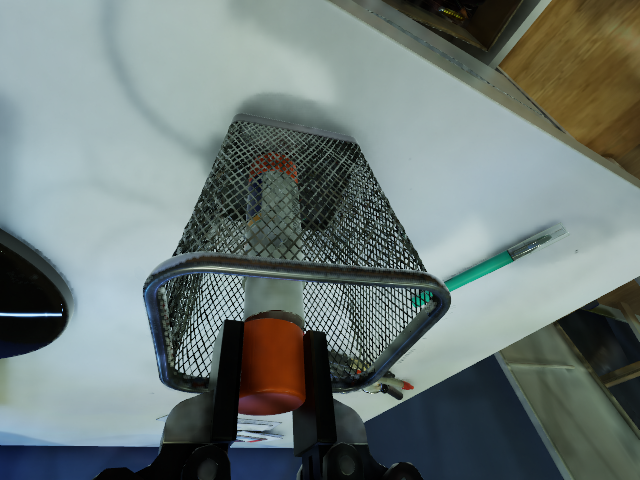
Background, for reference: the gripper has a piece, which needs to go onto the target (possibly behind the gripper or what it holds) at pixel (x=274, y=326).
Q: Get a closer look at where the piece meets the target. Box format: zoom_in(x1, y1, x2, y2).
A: zoom_in(200, 300, 340, 440)
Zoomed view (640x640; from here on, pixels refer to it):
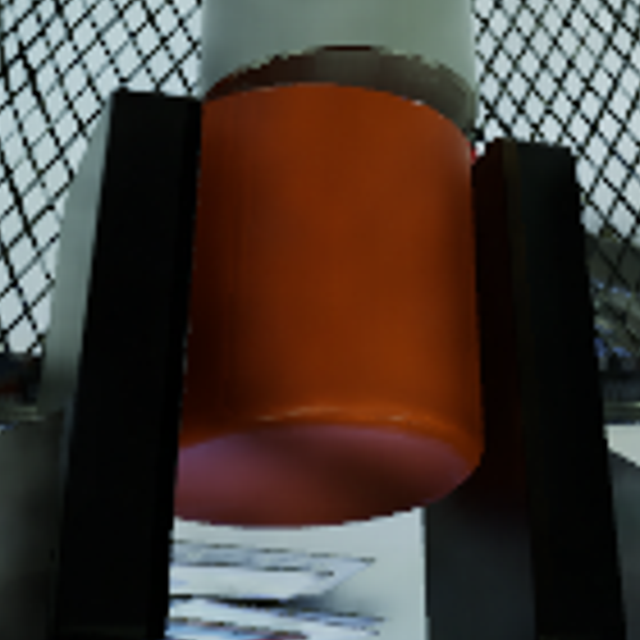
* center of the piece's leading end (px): (308, 163)
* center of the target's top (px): (338, 118)
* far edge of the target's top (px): (337, 183)
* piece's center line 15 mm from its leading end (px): (305, 341)
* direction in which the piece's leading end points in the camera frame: [-0.08, -0.74, 0.66]
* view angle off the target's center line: 62°
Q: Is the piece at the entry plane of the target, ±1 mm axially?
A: no
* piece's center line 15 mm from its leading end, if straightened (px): (307, 341)
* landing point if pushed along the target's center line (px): (309, 130)
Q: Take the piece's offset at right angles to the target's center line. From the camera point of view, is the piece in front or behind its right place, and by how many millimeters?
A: Behind, 1.9 mm
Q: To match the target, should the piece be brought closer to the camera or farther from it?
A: Closer
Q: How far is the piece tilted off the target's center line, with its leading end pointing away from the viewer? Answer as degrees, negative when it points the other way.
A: 0
